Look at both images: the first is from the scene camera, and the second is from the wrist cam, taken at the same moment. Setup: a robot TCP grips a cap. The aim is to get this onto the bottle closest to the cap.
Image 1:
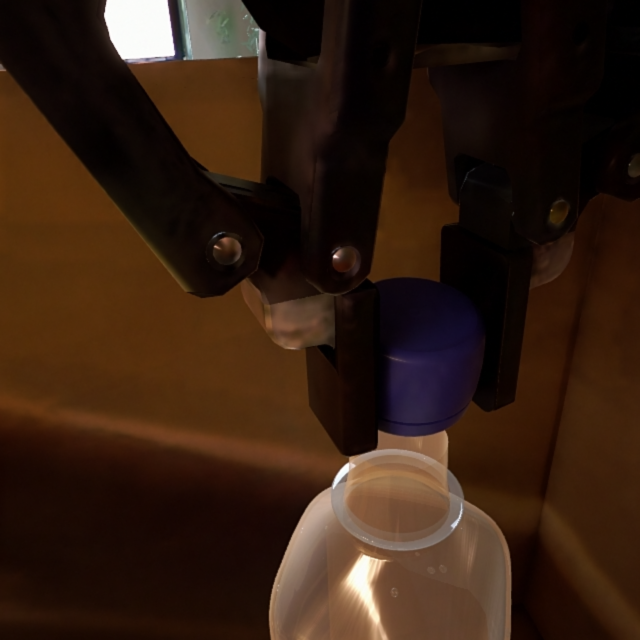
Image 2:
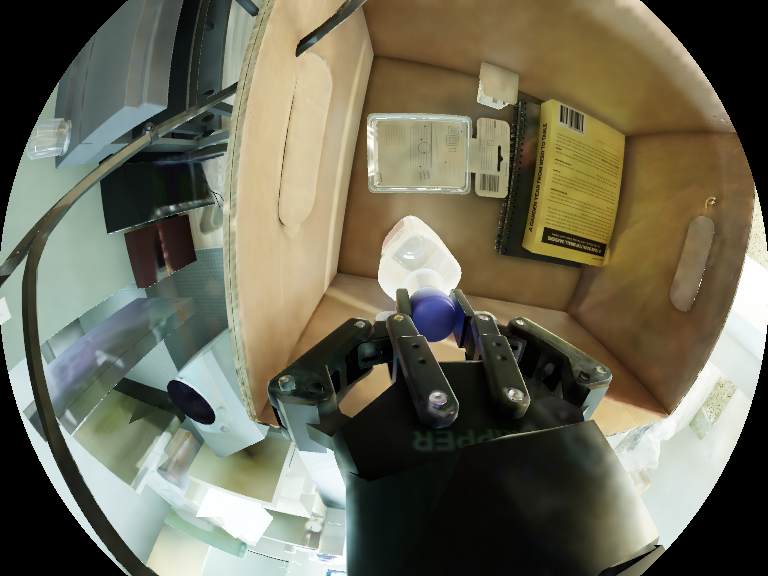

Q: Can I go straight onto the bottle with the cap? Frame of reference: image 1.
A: No. Tilt the cap's rear end 4 degrees to the left and 9 degrees further from the camera, pivoting on its leading end. Then guide it straight on.
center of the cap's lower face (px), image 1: x=403, y=389
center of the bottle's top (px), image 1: x=398, y=436
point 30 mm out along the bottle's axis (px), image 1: x=402, y=326
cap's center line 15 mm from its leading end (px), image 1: x=410, y=337
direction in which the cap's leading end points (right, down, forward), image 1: [-0.01, 0.79, 0.61]
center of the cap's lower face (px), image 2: x=428, y=308
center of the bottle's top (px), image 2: x=426, y=300
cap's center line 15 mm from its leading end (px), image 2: x=431, y=316
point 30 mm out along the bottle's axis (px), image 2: x=431, y=322
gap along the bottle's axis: 14 mm
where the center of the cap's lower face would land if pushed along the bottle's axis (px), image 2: x=425, y=299
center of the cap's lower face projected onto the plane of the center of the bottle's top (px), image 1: x=401, y=437
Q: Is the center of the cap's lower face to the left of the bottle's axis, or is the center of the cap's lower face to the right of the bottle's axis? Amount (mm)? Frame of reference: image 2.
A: 0 mm
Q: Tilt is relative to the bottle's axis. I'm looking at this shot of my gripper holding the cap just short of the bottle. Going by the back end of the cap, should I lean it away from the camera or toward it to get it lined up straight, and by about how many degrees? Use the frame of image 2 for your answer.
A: Away from the camera, 9°
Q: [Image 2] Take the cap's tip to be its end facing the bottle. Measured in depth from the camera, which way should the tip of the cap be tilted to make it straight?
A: Toward the camera
